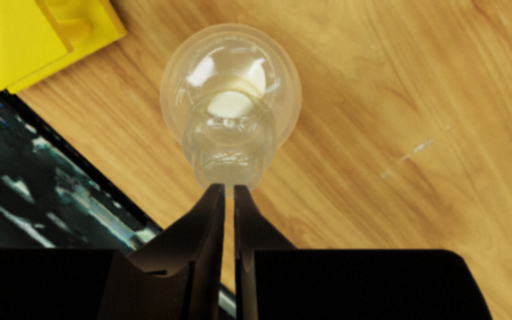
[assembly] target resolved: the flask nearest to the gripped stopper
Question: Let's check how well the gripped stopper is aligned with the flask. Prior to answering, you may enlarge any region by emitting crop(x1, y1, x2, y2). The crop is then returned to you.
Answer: crop(170, 30, 310, 170)
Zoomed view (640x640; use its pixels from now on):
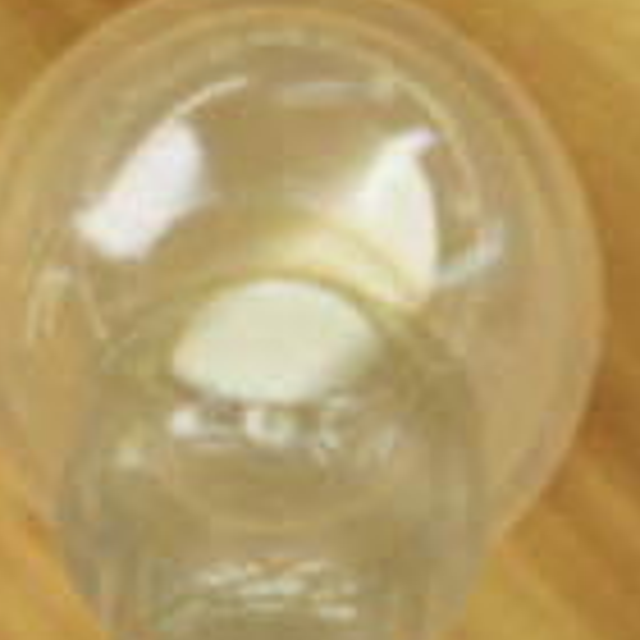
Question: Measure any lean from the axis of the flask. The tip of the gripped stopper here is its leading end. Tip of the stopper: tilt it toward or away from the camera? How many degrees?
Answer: Away, 21°
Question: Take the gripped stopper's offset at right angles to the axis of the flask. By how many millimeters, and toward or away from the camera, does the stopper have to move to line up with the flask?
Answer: 1 mm toward the camera.
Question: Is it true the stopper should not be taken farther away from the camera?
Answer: Yes
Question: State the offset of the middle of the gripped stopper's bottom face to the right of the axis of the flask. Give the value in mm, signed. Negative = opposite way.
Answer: 0
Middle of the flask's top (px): (279, 392)
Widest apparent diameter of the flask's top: 294 px
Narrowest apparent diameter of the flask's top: 281 px
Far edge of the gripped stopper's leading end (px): (273, 597)
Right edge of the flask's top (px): (426, 396)
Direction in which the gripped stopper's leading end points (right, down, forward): [-0.02, -0.69, 0.72]
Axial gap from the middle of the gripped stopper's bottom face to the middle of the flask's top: 15 mm
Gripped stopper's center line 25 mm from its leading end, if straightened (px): (274, 540)
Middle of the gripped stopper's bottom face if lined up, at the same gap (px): (278, 437)
